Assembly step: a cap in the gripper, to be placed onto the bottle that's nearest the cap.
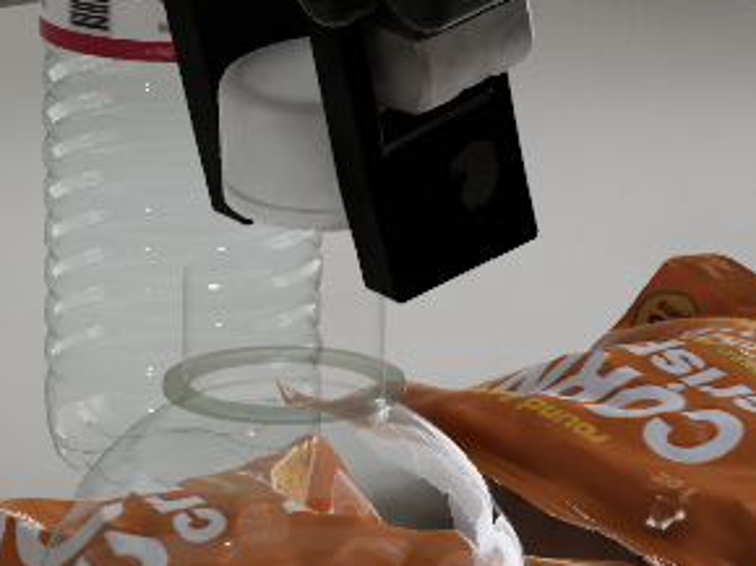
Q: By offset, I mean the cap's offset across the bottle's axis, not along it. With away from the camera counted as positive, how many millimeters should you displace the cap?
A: -4.6 mm

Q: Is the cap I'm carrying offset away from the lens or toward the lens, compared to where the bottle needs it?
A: It's offset away from the lens.

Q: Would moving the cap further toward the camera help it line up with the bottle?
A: Yes

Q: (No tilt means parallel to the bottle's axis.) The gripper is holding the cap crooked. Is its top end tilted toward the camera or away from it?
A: toward

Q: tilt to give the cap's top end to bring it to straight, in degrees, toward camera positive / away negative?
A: -7°

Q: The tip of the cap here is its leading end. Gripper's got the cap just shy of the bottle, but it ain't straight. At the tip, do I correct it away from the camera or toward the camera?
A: Toward

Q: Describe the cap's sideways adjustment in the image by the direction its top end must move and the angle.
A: Right, 4°

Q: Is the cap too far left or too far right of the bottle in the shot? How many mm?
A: Right, 6.7 mm

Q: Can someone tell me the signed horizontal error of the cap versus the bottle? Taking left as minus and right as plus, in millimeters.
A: +6.7 mm

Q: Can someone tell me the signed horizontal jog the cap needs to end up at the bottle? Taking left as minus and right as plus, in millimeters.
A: -6.7 mm
